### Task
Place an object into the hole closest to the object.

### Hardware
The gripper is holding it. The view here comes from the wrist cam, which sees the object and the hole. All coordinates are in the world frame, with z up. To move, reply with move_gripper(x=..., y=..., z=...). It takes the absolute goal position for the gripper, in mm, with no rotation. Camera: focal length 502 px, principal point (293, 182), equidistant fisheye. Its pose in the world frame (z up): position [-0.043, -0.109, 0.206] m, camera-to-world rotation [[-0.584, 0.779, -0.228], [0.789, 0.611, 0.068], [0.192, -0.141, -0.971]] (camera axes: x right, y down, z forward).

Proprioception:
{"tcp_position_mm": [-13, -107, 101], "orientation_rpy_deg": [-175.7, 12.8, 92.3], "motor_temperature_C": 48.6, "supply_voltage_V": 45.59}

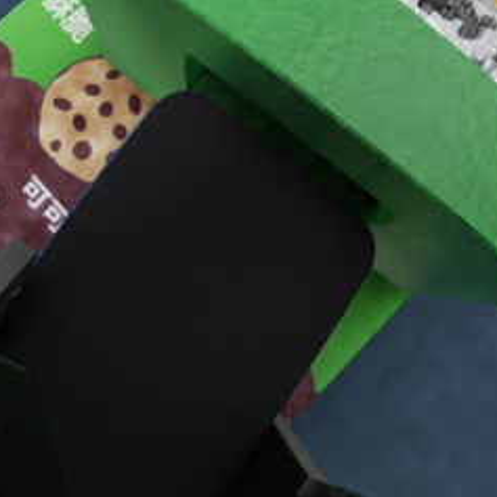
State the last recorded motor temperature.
48.6 C
